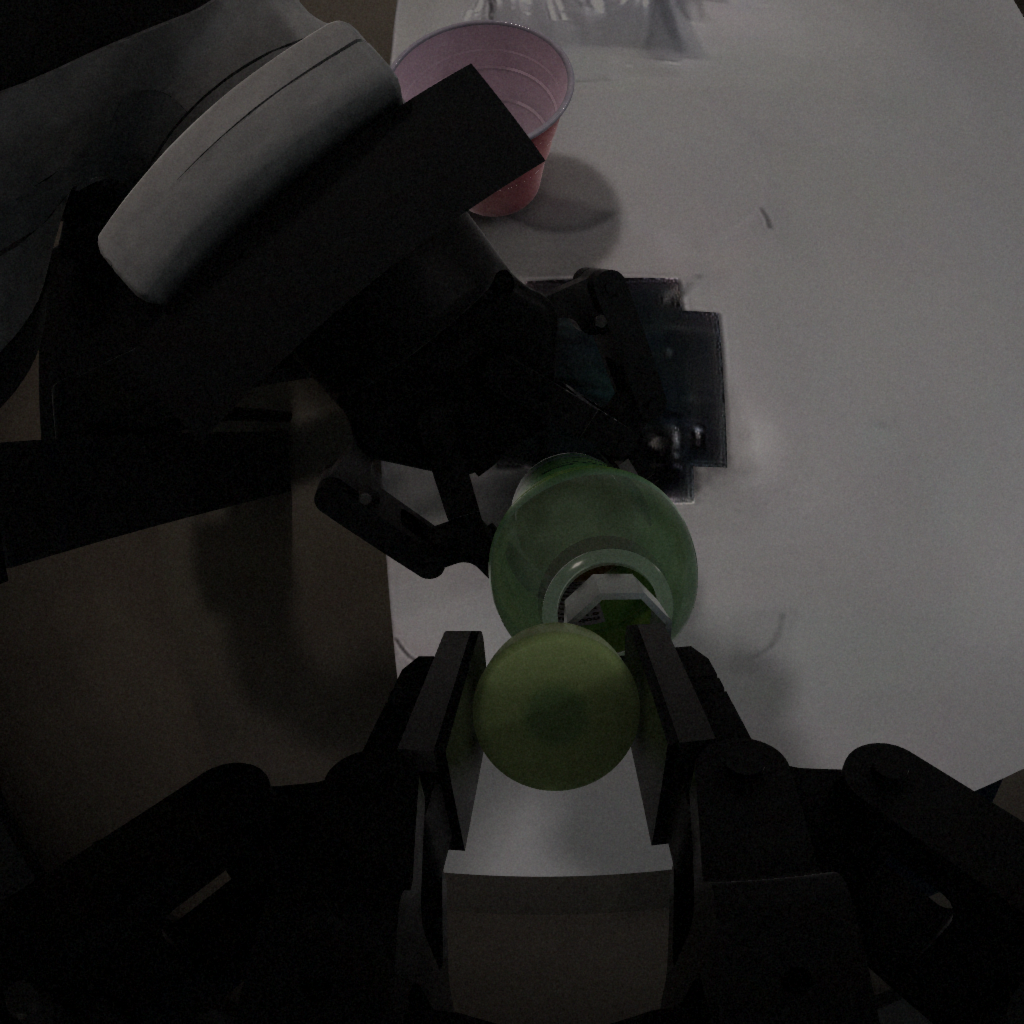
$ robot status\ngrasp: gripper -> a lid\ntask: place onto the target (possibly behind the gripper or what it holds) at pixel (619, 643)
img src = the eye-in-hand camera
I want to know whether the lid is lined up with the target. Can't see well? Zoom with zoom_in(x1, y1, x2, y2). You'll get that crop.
zoom_in(350, 510, 760, 920)
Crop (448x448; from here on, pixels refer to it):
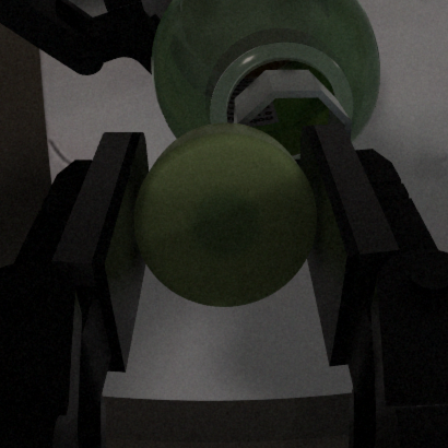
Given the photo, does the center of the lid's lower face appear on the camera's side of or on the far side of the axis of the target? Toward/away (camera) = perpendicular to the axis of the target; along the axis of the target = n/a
Far side
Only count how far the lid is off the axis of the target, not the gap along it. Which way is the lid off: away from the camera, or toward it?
away
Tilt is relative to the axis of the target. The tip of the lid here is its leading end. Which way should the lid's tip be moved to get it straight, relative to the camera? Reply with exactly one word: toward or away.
toward
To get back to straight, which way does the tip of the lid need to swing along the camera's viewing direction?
Toward the camera
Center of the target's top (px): (294, 145)
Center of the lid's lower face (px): (225, 201)
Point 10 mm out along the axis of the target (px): (301, 167)
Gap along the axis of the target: 8.1 mm
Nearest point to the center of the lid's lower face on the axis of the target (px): (300, 162)
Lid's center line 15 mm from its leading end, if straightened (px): (226, 245)
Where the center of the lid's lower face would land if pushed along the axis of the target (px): (224, 181)
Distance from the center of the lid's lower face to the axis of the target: 15.4 mm
